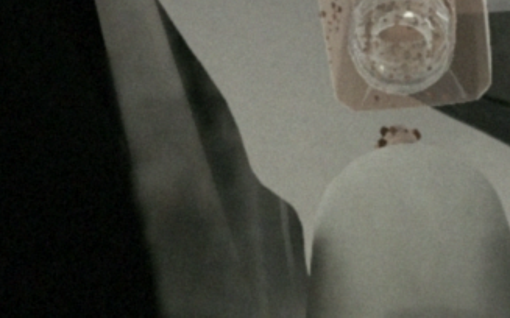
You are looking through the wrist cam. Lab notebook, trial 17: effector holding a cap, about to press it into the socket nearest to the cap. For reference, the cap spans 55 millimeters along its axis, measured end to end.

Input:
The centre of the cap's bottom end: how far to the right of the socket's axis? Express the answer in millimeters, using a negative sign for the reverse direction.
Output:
0.6

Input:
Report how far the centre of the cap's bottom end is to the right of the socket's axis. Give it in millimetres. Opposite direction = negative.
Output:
0.6

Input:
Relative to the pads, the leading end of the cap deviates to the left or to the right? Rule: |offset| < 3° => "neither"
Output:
neither

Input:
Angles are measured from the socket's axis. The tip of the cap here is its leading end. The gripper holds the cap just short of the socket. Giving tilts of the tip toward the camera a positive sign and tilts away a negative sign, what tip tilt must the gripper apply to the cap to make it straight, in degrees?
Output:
+11°

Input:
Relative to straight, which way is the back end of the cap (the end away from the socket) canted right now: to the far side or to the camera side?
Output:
Camera side

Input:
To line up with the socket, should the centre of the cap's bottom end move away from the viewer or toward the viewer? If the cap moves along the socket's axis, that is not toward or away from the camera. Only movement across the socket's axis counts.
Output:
toward

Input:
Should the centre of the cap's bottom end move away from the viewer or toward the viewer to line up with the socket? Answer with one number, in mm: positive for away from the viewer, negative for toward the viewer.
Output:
-1.7

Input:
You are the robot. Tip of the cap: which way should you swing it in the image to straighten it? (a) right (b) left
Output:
a

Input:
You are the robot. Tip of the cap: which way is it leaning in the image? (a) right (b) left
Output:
b
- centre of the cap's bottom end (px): [398, 141]
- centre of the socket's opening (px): [400, 52]
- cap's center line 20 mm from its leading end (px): [406, 215]
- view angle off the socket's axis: 24°
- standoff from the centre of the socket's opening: 17.7 mm
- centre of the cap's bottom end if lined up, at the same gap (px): [393, 125]
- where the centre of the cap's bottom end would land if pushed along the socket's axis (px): [404, 67]
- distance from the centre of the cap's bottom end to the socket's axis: 1.8 mm
